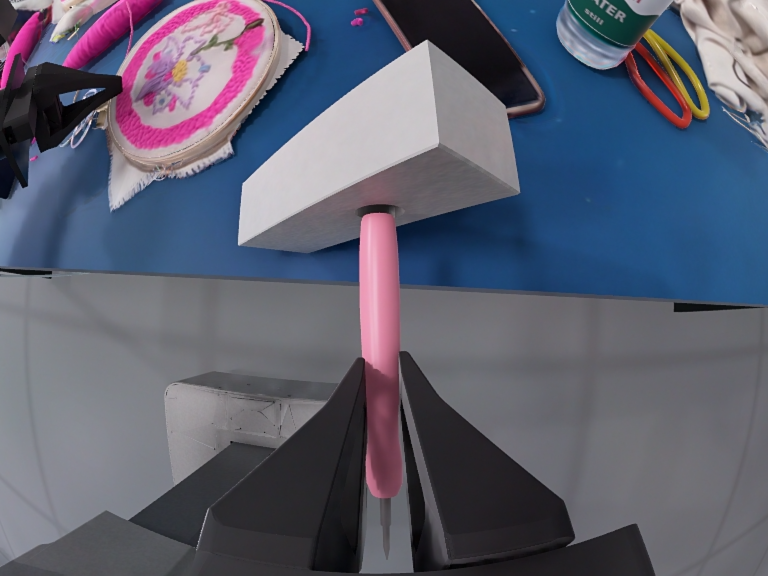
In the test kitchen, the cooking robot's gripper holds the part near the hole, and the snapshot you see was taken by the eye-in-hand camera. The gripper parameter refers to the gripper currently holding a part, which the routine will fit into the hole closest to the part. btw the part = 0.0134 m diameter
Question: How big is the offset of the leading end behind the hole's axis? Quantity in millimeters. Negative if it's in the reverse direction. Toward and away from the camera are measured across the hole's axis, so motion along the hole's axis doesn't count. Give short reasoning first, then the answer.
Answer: Leading end at [378, 217], hole at [379, 212]
Gap along the axis ≈ 3.2 mm
Pushed straight in, it lands at [377, 208]
Its miss has a component of 3.8 px toward the viewer
Scale that way ≈ 0.87 px/mm
Offset = 3.8 / 0.87 = 4.4 mm
Final answer: -4.4
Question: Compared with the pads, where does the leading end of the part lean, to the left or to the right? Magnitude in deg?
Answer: 0°
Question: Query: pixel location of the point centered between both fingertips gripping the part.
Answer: [382, 368]
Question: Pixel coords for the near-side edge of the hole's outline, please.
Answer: [379, 204]
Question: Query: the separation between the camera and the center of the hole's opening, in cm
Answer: 12.2 cm
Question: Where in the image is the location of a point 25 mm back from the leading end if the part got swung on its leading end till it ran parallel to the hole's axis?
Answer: [379, 289]
